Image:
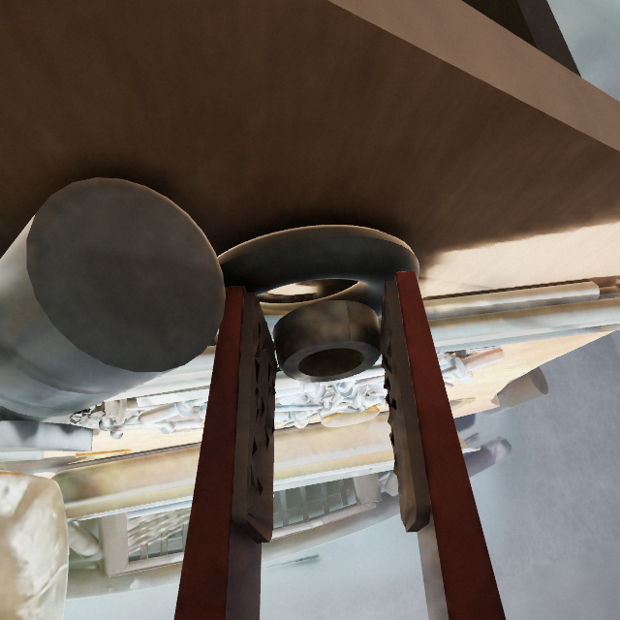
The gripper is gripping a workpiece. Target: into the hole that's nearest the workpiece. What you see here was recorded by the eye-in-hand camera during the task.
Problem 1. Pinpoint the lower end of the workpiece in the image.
[325, 328]
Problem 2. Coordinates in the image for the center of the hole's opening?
[308, 312]
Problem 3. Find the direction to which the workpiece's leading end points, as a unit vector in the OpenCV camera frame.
[-0.13, -0.86, 0.50]
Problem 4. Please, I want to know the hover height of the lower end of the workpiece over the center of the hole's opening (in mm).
5
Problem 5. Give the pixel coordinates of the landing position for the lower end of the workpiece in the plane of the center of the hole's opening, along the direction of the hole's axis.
[321, 306]
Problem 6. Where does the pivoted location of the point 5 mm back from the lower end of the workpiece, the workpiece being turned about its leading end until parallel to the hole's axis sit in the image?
[329, 350]
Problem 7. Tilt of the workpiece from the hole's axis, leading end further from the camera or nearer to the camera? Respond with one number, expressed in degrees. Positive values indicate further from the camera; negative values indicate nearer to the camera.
11
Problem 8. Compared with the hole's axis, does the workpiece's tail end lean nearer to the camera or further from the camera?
nearer
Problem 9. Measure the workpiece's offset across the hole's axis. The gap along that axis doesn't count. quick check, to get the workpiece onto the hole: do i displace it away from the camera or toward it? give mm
away from the camera, 2 mm
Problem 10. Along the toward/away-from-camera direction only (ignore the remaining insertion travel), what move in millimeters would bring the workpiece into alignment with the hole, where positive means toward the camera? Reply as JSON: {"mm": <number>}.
{"mm": -2}
